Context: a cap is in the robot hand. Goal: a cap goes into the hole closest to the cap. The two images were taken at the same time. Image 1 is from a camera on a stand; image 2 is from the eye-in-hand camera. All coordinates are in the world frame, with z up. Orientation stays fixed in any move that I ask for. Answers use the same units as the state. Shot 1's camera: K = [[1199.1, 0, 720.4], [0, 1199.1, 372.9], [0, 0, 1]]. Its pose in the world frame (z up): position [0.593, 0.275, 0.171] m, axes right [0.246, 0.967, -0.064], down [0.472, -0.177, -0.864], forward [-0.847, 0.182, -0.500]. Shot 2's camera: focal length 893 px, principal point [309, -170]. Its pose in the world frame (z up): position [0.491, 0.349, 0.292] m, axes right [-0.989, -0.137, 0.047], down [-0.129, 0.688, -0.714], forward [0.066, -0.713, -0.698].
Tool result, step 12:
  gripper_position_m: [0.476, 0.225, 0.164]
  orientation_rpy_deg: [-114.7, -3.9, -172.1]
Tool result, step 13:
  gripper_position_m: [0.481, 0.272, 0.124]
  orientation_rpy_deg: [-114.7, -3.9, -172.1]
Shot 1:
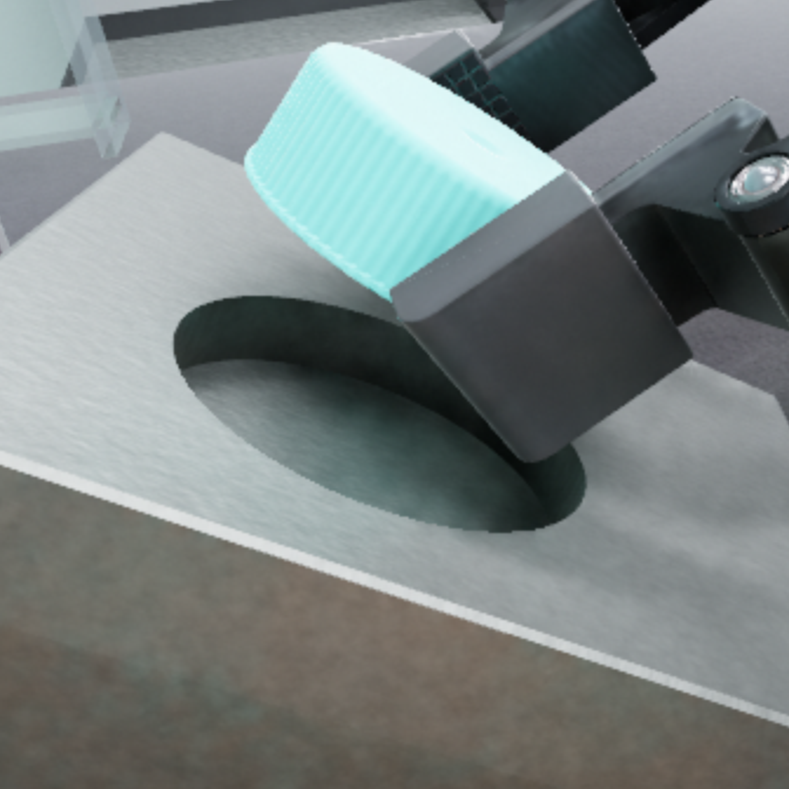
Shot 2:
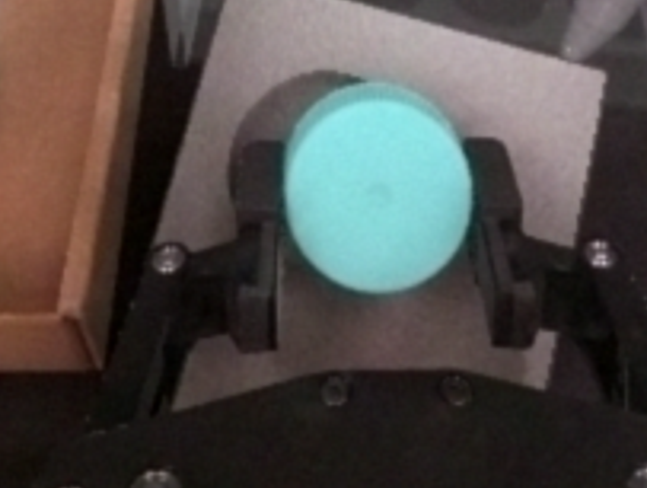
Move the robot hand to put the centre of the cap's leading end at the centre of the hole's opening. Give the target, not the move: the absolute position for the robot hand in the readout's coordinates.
[0.490, 0.268, 0.113]

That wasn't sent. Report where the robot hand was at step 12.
[0.476, 0.225, 0.164]
